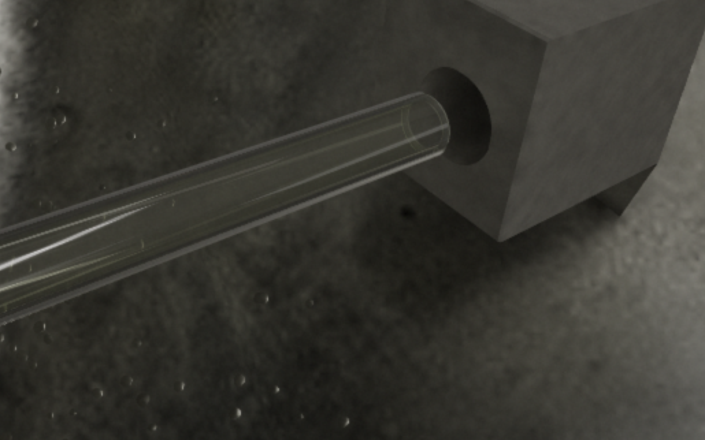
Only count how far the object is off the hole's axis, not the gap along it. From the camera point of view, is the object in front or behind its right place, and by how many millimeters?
Behind, 1.7 mm
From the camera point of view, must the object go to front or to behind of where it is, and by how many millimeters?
To front, 1.7 mm
